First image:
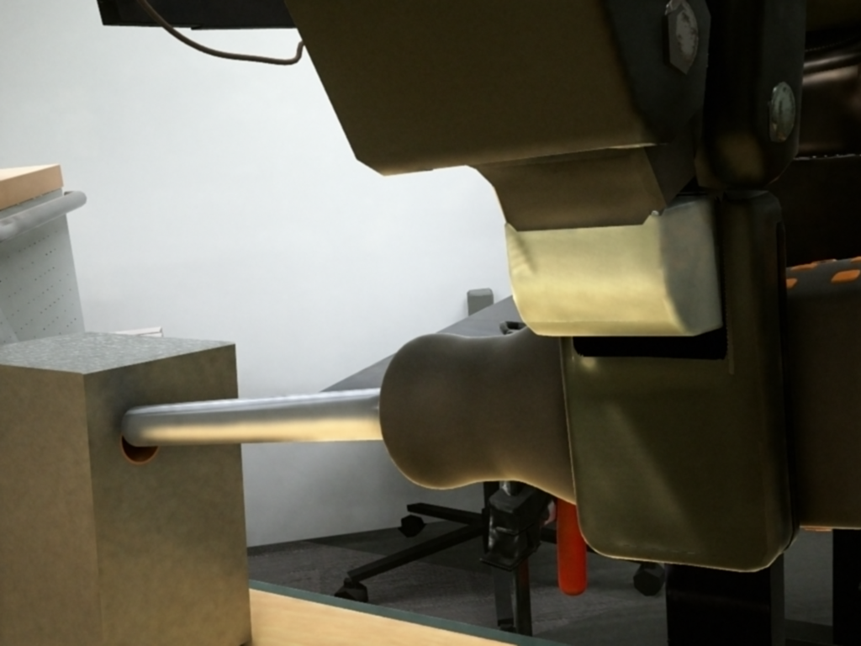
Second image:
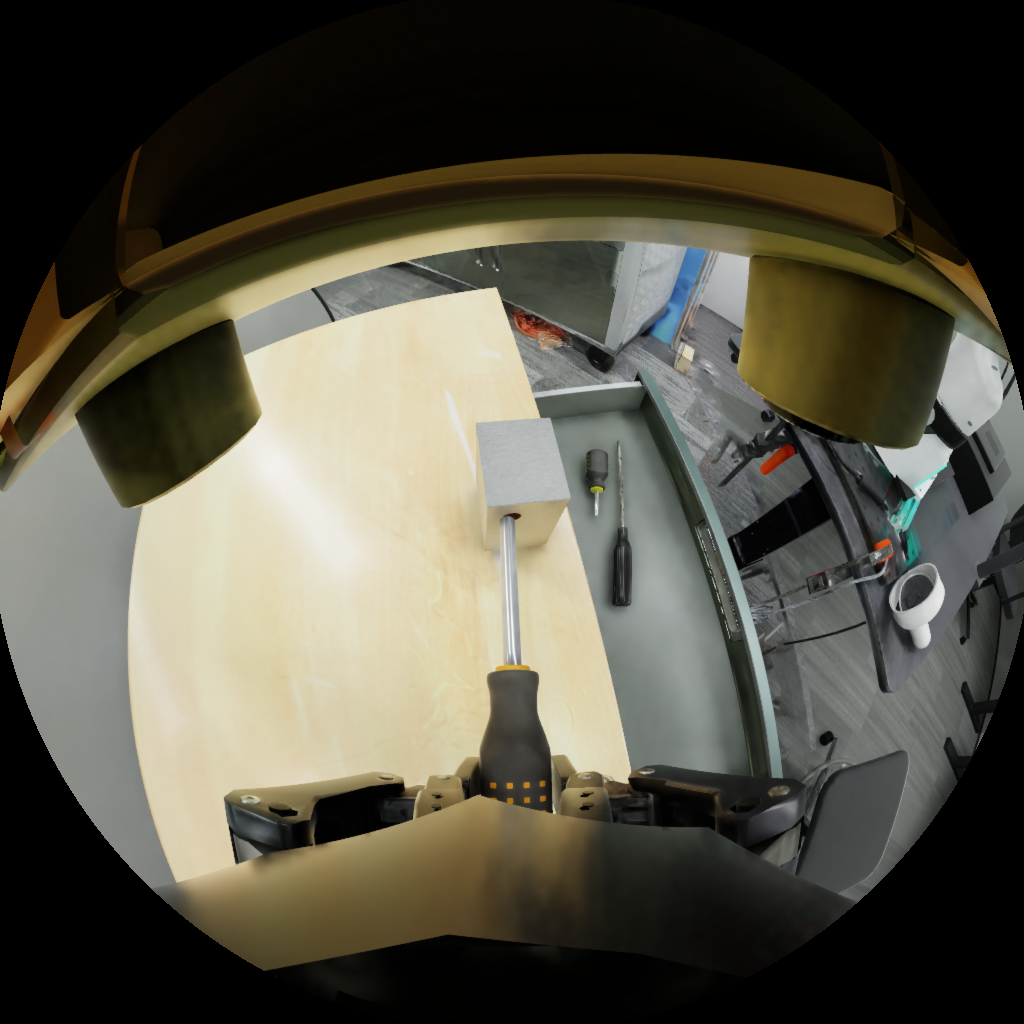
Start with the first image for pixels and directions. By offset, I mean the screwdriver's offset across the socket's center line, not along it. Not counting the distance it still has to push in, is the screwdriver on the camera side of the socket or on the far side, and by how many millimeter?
On the camera side, 3.8 mm.

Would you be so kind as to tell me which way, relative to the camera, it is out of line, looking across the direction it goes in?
Toward the camera

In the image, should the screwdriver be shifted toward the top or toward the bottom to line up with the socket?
Toward the bottom

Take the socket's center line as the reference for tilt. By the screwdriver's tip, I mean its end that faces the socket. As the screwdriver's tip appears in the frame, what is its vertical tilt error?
Tip tilted down

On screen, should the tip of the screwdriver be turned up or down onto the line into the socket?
up

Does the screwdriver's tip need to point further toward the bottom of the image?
No

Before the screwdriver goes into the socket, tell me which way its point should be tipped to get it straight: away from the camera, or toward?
Toward

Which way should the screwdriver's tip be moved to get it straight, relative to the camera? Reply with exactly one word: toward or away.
toward

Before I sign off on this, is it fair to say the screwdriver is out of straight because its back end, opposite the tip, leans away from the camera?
No
